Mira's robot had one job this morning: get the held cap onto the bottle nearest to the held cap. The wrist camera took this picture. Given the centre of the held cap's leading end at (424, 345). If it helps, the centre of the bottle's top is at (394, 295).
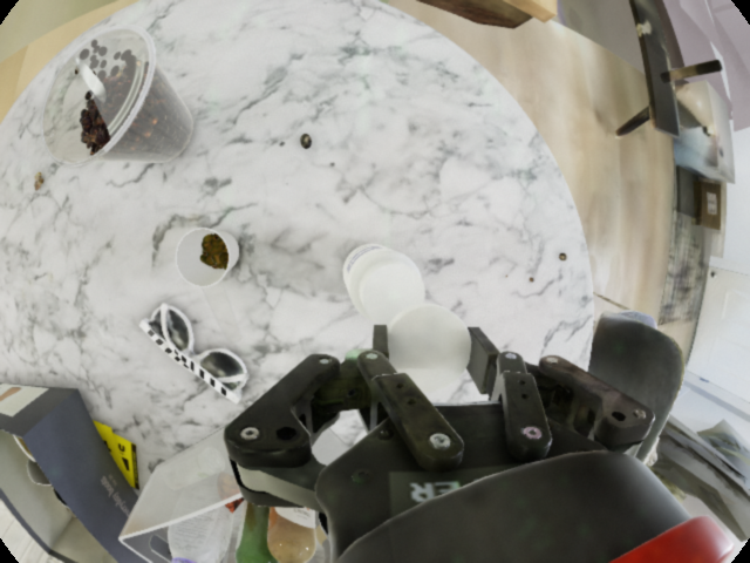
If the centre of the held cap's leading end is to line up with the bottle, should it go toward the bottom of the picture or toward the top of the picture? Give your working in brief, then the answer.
Leading end at (424, 345), bottle at (394, 295)
Gap along the axis ≈ 34.1 mm
Pushed straight on, it lands at (408, 325)
Its miss has a component of 30.6 px toward the bottom of the picture
Scale that way ≈ 1.49 px/mm
Offset = 30.6 / 1.49 = 20.5 mm
Final answer: Up
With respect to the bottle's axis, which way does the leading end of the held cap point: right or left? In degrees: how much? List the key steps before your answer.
Leading end at (424, 345)
10 mm back along its center line: (427, 349)
If it were straight, that would be at (430, 352)
The difference has a component of 3.0 px left
At about 1.8 px/mm, that's 3.0 / 1.8 = 1.7 mm
Its back end leans asin(1.7 / 10) = 10° that way, so its leading end points right
Final answer: Right, 10°
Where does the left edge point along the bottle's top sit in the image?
(362, 296)
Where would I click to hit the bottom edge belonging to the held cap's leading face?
(423, 384)
